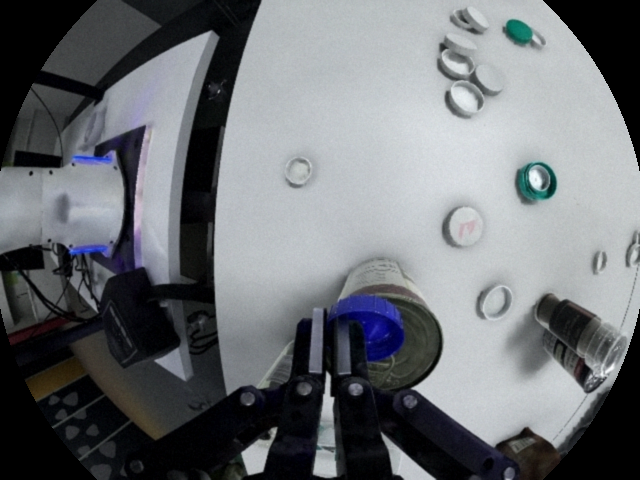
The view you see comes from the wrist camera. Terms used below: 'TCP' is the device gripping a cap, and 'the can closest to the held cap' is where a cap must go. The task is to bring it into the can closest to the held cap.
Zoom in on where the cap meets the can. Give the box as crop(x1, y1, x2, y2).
crop(150, 120, 500, 470)
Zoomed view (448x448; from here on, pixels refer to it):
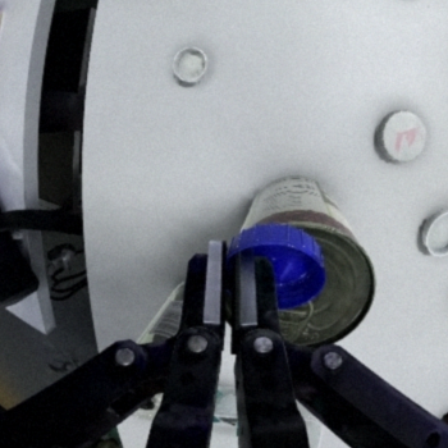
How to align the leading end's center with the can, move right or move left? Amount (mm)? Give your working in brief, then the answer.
Leading end at (274, 258), can at (296, 298)
Gap along the axis ≈ 8.3 mm
Pushed straight in, it lands at (275, 250)
Its miss has a component of 23.3 px left
Scale that way ≈ 2.26 px/mm
Offset = 23.3 / 2.26 = 10.3 mm
Answer: Right, 10.3 mm
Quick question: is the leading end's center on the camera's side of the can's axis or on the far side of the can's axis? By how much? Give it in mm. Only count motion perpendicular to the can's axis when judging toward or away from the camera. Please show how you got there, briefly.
Leading end at (274, 258), can at (296, 298)
Gap along the axis ≈ 8.3 mm
Pushed straight in, it lands at (275, 250)
Its miss has a component of 48.1 px towards the camera
Scale that way ≈ 1.91 px/mm
Offset = 48.1 / 1.91 = 25.2 mm
Answer: Camera's side, 25.2 mm
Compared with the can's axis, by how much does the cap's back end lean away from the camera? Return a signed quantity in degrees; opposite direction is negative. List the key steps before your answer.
Leading end at (274, 258)
10 mm back along its center line: (272, 277)
If it were straight, that would be at (272, 270)
The difference has a component of 7.4 px away from the camera
At about 2.27 px/mm, that's 7.4 / 2.27 = 3.3 mm
Its back end leans asin(3.3 / 10) = 19° that way, so its leading end points towards the camera
Answer: 19
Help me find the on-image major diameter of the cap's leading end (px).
96 px
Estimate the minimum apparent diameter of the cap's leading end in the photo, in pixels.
66 px
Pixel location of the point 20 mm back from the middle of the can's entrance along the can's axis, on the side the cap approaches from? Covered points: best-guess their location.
(296, 325)
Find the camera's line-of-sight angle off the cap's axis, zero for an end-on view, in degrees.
46 deg
